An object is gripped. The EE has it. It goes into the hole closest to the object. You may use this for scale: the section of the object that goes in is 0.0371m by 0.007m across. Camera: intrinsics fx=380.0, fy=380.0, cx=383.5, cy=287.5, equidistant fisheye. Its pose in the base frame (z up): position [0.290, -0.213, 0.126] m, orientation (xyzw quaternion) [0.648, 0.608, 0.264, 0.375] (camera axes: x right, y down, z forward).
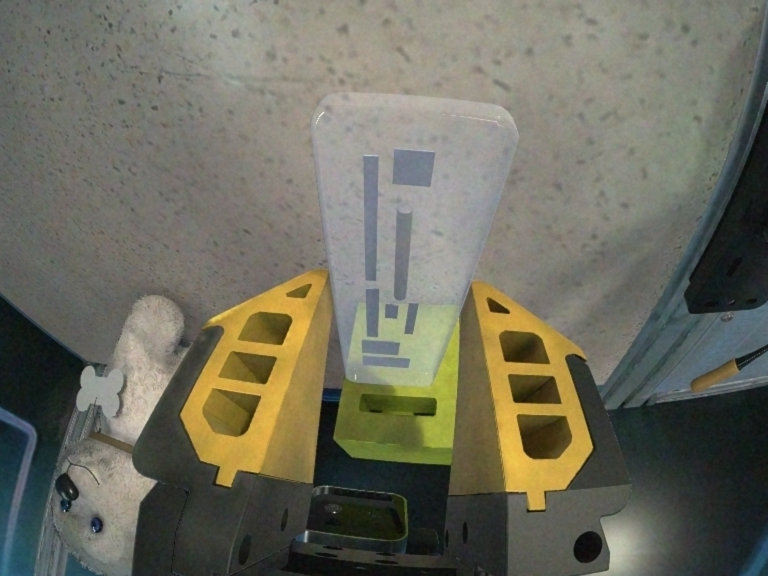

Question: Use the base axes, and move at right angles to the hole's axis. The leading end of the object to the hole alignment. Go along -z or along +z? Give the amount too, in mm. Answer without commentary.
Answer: 0 mm

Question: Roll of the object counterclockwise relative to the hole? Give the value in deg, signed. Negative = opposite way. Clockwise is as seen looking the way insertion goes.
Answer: 3

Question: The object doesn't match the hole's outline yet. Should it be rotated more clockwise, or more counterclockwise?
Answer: It should be rotated more clockwise.

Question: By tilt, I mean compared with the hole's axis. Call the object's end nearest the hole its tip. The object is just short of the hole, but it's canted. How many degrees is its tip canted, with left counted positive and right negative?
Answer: +8°

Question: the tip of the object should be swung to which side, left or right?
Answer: right

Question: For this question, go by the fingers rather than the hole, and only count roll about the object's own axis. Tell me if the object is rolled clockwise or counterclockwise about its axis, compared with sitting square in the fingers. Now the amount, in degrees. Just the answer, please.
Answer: Counterclockwise, 2 deg

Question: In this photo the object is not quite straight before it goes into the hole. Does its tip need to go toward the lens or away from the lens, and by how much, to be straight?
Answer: Toward the lens, 4°

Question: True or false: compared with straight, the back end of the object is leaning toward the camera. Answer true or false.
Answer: true

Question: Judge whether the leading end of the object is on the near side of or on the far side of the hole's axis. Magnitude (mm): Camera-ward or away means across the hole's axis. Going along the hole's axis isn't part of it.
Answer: 0 mm

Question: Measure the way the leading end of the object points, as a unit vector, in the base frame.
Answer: [0.99, -0.15, -0.01]

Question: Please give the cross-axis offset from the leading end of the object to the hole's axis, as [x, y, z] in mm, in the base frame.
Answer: [0.0, 0.2, -0.3]

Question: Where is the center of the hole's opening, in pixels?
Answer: [397, 405]

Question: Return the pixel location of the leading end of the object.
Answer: [389, 378]

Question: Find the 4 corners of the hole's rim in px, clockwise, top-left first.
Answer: [360, 393], [437, 397], [436, 416], [358, 411]

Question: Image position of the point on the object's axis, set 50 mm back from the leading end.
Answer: [395, 321]

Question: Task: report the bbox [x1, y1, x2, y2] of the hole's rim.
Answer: [358, 393, 437, 416]

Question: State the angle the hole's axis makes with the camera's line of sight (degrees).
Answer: 19 deg

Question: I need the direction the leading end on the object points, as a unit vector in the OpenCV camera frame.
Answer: [-0.02, 0.57, 0.82]

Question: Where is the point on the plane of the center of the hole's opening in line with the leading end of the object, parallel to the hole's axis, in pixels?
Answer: [397, 405]
